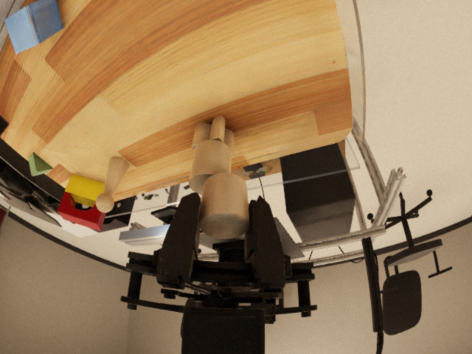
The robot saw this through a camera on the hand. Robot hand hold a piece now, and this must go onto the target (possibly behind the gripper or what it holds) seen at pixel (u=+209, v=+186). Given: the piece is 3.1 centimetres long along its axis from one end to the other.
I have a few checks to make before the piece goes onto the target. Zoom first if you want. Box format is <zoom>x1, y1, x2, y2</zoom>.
<zoom>150, 130, 280, 260</zoom>
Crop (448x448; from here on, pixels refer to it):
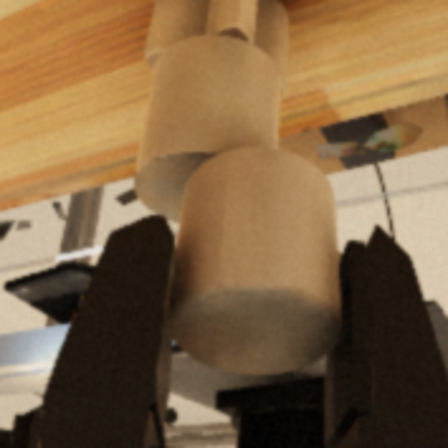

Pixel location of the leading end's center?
x=259, y=199

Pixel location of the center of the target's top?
x=204, y=193

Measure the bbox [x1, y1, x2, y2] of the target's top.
[133, 151, 276, 229]

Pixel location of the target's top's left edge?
x=133, y=187

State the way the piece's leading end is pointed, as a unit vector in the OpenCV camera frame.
[0.00, -0.70, 0.72]

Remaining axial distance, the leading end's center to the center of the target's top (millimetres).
3.6 mm

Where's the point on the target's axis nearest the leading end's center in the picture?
x=202, y=208

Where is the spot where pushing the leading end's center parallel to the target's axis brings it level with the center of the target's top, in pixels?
x=260, y=183

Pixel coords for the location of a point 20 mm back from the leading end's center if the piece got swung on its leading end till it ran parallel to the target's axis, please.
x=254, y=294

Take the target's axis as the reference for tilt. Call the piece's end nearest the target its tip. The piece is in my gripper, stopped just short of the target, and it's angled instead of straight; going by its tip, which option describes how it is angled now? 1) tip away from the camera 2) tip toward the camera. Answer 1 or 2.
1

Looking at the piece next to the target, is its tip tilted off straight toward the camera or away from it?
Its tip is tilted off away from the camera.

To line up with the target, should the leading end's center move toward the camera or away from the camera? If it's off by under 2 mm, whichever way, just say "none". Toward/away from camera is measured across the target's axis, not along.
Away

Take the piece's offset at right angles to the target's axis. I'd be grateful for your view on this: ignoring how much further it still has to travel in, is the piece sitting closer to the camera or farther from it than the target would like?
closer
